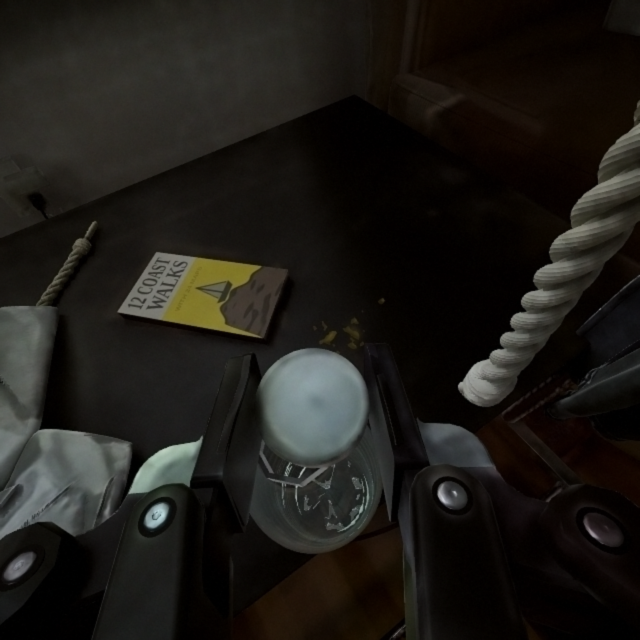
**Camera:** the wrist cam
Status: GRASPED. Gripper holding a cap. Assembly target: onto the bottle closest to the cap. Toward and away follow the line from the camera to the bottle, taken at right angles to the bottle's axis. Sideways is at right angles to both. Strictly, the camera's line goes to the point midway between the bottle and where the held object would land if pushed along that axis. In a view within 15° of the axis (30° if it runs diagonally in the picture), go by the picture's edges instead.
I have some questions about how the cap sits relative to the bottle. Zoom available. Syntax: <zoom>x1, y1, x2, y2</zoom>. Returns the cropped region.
<zoom>200, 300, 400, 500</zoom>
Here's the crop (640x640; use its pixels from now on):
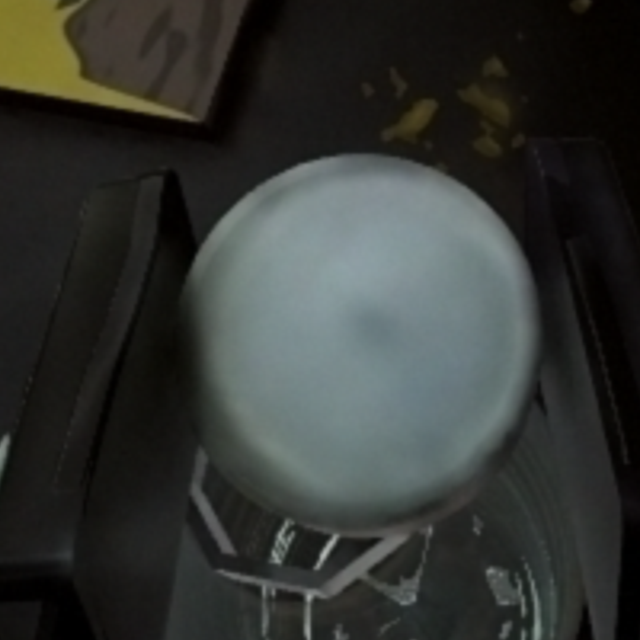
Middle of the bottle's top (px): x=293, y=443
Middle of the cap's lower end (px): x=367, y=354
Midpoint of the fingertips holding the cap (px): x=361, y=233
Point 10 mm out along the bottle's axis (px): x=275, y=416
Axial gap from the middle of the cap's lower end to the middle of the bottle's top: 7.1 mm
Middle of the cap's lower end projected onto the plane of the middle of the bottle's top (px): x=375, y=377
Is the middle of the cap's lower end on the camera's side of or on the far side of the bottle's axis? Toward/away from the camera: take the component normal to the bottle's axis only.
Far side
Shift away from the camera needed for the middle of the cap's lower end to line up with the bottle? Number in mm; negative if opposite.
-1.8
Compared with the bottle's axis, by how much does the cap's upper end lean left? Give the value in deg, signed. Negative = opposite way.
2.5
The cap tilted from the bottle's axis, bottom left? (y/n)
No
